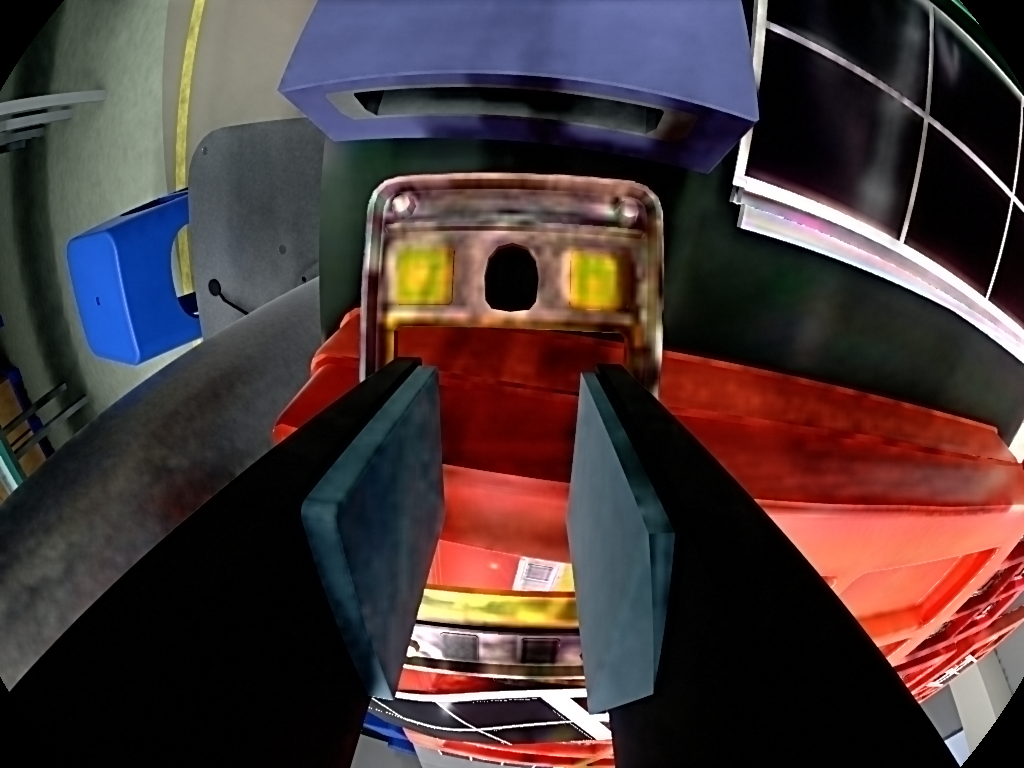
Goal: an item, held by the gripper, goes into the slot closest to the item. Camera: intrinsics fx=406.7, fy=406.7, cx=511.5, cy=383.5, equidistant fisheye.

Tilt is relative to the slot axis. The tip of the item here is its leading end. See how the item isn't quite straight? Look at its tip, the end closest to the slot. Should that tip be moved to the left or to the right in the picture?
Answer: Right
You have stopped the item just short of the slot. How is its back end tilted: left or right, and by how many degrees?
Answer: Right, 6°
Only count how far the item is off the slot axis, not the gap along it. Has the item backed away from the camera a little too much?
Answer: Yes
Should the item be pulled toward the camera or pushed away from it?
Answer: pulled
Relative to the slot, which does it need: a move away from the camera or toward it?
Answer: toward
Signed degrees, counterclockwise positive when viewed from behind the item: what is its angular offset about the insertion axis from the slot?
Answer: -3
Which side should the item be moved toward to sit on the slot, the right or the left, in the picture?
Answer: left
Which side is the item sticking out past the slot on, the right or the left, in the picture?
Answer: right
